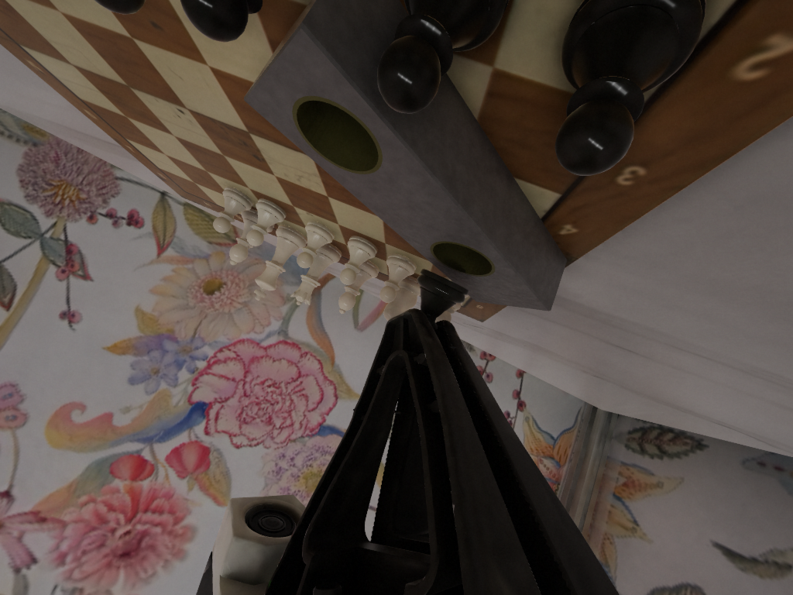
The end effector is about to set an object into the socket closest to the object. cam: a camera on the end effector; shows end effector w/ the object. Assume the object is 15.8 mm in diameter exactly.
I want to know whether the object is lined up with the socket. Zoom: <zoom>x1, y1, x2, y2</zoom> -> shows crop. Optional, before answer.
<zoom>380, 230, 520, 370</zoom>
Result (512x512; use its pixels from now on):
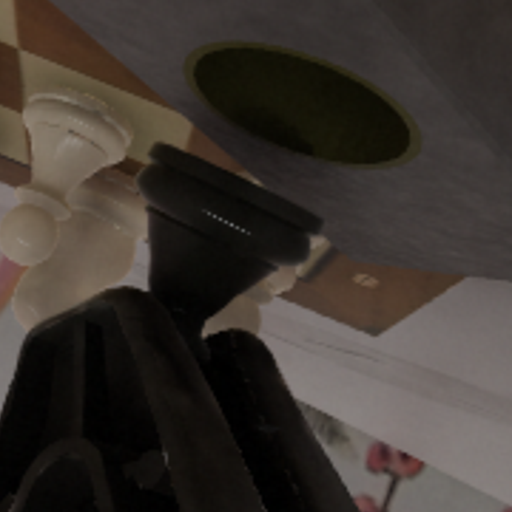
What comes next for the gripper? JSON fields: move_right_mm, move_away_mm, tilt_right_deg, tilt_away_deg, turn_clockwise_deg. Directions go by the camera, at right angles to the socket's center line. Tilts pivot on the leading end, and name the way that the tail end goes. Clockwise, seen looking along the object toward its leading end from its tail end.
{"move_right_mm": 2.2, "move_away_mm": -6.5, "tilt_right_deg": 4, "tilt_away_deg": -18, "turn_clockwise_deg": 0}
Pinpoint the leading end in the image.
(240, 179)
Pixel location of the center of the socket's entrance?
(299, 109)
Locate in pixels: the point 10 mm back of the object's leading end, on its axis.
(187, 286)
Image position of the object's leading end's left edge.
(154, 138)
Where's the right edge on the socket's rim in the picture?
(406, 150)
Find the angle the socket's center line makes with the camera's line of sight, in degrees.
67°
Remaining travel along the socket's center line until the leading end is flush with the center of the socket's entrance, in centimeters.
0.49 cm
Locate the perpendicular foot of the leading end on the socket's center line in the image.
(276, 163)
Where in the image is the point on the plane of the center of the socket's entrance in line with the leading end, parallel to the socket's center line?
(261, 128)
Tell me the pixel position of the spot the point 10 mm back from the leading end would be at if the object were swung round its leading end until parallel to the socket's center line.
(195, 287)
